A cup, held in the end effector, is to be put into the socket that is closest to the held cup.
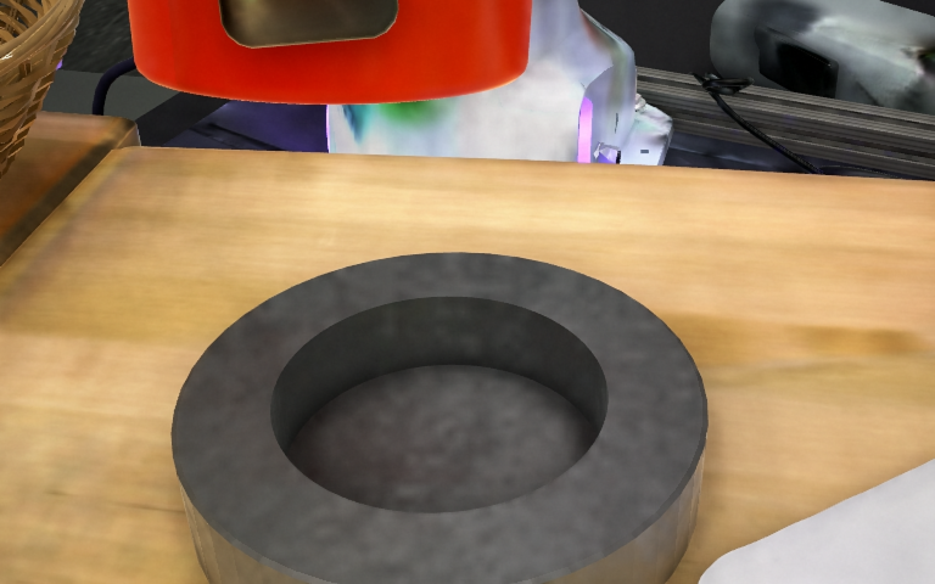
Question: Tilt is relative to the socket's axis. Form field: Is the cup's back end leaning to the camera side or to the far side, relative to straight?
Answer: The back end leans 14.1° to the far side.

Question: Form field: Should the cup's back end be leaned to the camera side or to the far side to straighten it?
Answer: The back end should be leaned 14.1° to the camera side.

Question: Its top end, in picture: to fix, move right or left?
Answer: left

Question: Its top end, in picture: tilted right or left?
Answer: right

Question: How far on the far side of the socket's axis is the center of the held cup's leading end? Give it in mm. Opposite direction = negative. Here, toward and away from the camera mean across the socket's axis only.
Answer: -4.0

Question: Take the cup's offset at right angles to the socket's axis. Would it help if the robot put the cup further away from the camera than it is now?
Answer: Yes

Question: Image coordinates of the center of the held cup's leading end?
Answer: (334, 69)

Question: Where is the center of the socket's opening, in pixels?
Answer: (439, 392)

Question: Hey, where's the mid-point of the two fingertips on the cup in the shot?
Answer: (328, 21)

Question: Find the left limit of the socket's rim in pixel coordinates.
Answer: (270, 406)

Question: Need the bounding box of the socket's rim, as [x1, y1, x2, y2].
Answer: [270, 296, 607, 511]

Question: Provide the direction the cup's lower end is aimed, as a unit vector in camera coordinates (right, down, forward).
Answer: [-0.02, 0.94, 0.34]

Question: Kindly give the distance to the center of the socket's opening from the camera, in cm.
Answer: 22.8 cm

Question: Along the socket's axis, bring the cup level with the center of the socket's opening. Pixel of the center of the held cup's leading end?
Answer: (370, 411)
